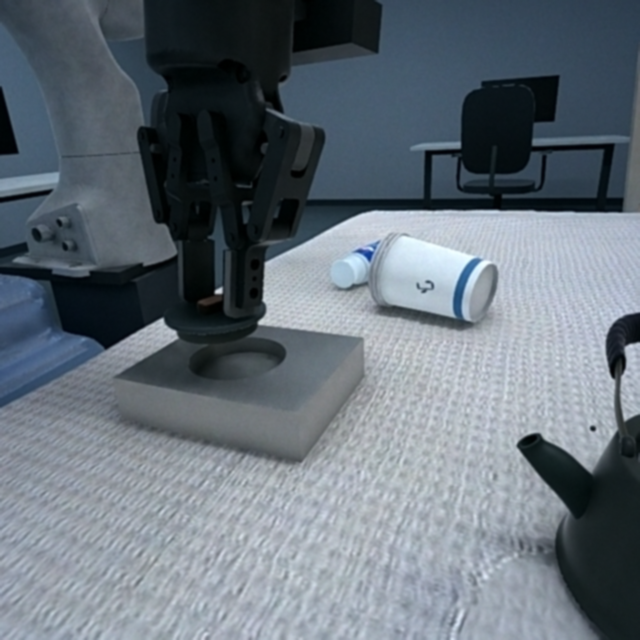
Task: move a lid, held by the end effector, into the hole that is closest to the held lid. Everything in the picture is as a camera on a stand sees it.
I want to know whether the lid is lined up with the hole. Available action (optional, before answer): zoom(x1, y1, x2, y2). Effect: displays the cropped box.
zoom(60, 260, 320, 520)
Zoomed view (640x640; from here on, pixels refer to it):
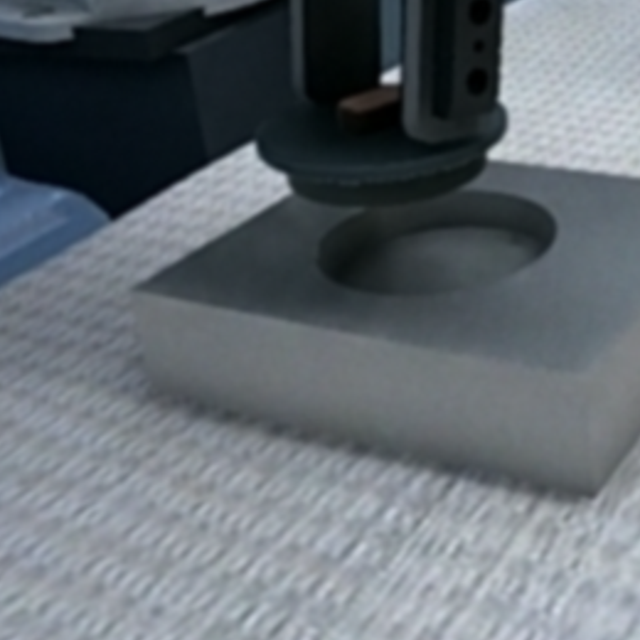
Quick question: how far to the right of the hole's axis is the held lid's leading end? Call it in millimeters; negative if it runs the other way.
-9.9
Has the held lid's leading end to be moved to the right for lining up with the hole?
Yes
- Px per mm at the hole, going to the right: 3.9
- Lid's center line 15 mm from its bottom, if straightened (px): (381, 111)
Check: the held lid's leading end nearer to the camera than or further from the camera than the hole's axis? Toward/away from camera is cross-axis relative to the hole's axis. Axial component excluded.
Nearer
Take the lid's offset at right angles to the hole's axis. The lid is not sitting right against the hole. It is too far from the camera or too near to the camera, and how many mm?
Too near to the camera, by 7.1 mm.
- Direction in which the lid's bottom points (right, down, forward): [0.03, 0.93, 0.36]
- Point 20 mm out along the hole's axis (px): (428, 167)
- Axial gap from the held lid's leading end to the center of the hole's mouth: 24.0 mm
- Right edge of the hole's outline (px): (556, 221)
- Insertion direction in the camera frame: [0.05, 0.93, 0.36]
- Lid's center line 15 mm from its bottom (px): (382, 111)
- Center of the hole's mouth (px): (437, 238)
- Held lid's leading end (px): (388, 168)
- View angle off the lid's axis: 68.6°
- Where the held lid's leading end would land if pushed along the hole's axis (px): (400, 255)
